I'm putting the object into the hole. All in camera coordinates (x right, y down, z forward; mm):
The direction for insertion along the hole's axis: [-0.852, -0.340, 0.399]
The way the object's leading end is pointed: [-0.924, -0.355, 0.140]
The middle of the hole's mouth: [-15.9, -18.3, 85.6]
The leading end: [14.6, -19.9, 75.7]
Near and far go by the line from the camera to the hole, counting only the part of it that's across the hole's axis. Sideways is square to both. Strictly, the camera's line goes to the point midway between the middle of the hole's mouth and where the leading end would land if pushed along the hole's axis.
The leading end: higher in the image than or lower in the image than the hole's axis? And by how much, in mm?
11.9 mm higher
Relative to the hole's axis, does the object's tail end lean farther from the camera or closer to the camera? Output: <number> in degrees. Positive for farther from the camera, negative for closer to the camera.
15.2
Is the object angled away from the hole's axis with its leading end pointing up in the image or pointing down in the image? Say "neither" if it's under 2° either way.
Up
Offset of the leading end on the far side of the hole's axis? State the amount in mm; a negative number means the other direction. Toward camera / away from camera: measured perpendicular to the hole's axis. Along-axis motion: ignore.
5.0
